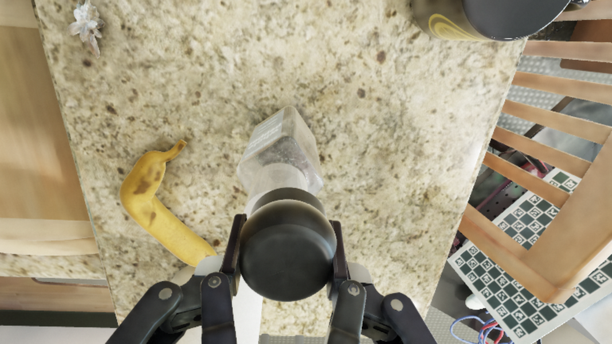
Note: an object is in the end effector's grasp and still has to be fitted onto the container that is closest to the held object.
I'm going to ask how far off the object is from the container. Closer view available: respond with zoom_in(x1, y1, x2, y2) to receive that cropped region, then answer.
zoom_in(230, 150, 390, 310)
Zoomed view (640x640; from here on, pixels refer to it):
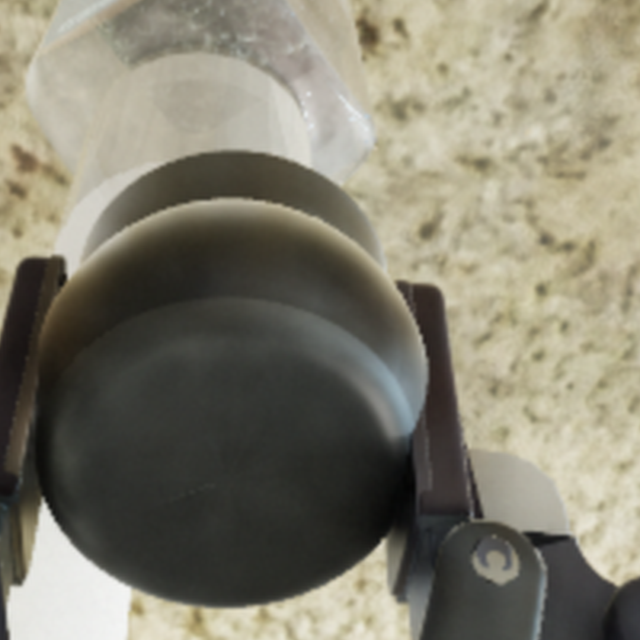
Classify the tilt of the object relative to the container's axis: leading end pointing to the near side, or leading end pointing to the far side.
far side
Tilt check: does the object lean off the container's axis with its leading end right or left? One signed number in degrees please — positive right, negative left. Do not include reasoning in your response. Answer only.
0
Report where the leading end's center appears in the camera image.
(233, 288)
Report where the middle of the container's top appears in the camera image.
(187, 276)
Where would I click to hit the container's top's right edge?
(322, 284)
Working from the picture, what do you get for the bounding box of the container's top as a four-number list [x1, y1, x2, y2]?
[52, 159, 321, 383]
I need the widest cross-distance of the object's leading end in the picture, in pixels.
309
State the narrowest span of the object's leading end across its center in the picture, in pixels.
265
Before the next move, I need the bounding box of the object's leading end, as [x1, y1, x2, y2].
[78, 150, 387, 415]
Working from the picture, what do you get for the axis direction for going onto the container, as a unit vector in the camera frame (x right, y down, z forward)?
[-0.04, -0.42, 0.91]
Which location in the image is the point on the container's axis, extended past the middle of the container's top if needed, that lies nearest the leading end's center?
(186, 287)
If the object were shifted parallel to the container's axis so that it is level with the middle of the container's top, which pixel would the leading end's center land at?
(234, 278)
